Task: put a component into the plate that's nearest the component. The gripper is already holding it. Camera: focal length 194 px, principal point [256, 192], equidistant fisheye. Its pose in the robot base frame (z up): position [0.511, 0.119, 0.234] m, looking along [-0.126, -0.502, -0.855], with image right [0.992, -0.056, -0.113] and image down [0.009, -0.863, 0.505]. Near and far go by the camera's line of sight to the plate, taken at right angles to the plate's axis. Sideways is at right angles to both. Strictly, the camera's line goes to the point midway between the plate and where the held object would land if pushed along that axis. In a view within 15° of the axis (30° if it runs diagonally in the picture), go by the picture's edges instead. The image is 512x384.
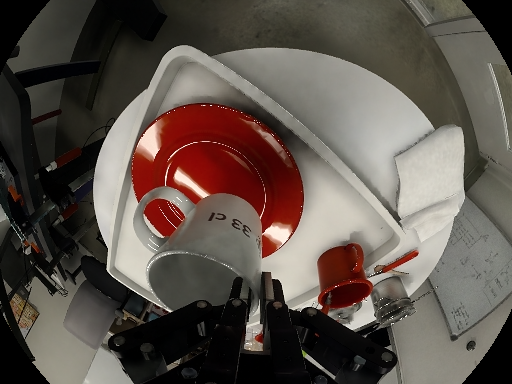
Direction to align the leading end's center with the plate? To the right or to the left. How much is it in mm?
left, 41.4 mm
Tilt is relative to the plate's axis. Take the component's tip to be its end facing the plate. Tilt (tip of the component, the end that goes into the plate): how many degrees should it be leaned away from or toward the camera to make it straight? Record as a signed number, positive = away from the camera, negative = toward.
-11°
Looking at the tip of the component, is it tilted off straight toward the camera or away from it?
Away
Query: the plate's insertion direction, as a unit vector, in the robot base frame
[0.00, 0.00, -1.00]
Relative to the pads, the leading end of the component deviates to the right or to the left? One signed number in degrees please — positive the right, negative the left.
+1
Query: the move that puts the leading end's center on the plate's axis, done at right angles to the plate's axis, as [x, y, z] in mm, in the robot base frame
[-48.2, 0.7, 0.0]
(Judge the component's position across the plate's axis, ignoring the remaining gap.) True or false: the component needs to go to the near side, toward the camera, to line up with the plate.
False
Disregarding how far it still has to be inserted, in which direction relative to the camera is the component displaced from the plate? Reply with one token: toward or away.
toward
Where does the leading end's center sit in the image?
[224, 228]
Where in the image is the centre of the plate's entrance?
[201, 199]
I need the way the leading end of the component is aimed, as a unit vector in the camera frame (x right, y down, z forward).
[0.05, -0.34, 0.94]
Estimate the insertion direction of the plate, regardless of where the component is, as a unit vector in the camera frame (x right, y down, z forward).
[0.11, -0.51, 0.86]
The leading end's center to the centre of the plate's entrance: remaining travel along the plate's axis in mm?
55.8 mm
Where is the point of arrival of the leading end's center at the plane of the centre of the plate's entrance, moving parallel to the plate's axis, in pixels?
[235, 200]
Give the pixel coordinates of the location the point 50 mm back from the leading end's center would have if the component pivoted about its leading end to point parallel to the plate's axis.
[212, 264]
